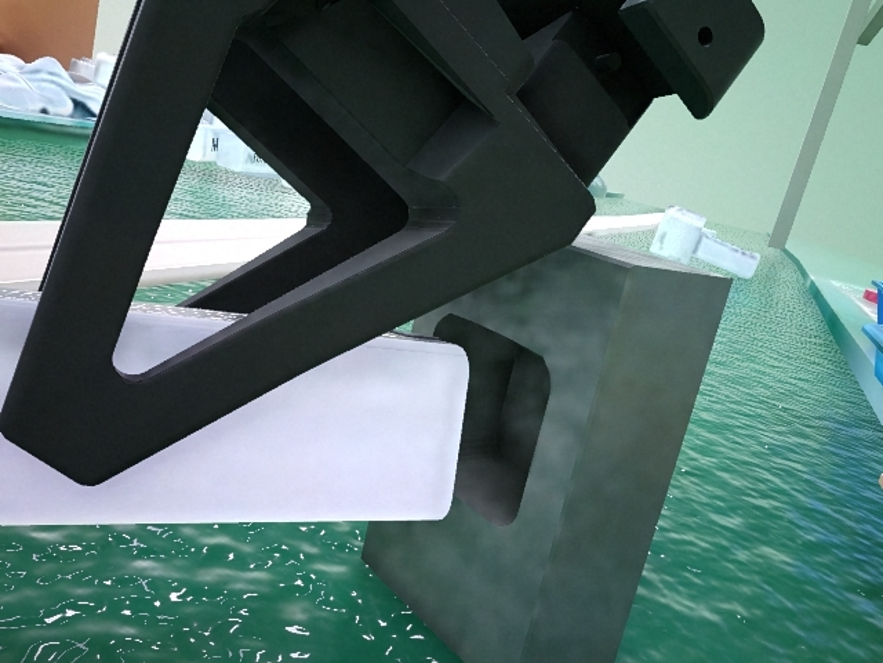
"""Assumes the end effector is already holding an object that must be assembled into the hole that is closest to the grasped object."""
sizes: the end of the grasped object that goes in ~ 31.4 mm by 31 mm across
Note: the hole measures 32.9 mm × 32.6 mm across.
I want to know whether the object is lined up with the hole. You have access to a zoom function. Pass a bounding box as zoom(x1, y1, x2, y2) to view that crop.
zoom(160, 193, 630, 663)
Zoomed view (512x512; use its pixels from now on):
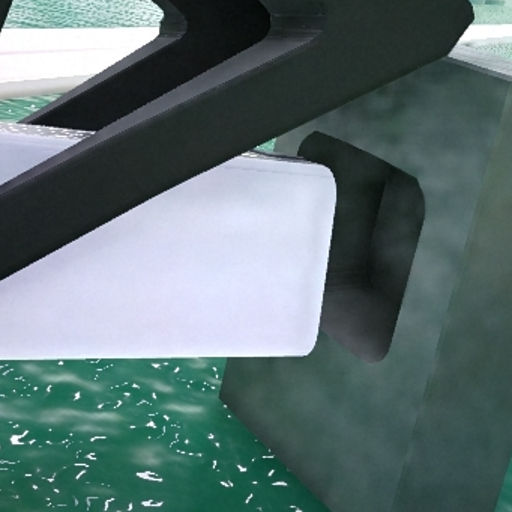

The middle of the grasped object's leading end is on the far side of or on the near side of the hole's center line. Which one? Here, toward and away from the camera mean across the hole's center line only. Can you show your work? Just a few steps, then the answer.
Leading end at [284, 245], hole at [340, 241]
Gap along the axis ≈ 6.9 mm
Pushed straight in, it lands at [315, 244]
Its miss has a component of 25.7 px to the far side
Scale that way ≈ 3.81 px/mm
Offset = 25.7 / 3.81 = 6.7 mm
Final answer: far side

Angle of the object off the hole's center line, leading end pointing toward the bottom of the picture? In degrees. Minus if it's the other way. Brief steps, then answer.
Leading end at [284, 245]
20 mm back along its center line: [172, 239]
If it were straight, that would be at [183, 250]
The difference has a component of 11.5 px toward the top of the picture
At about 6.39 px/mm, that's 11.5 / 6.39 = 1.8 mm
Its tail end leans asin(1.8 / 20) = 5° that way, so its leading end points toward the bottom of the picture
Final answer: 5

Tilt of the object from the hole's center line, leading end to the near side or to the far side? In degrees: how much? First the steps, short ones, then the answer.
If it were straight, the object would be seen about 52° from end-on
It's seen about 63° from end-on
Its tail end leans 63 - 52 = 11° to the far side, so its leading end points to the near side
Final answer: near side, 11 degrees

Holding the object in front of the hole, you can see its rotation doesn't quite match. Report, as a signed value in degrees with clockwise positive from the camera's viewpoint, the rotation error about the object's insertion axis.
-11 degrees
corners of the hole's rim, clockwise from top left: [303, 121], [433, 183], [382, 376], [265, 288]
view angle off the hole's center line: 48 degrees
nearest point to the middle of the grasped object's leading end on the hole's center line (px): [309, 243]
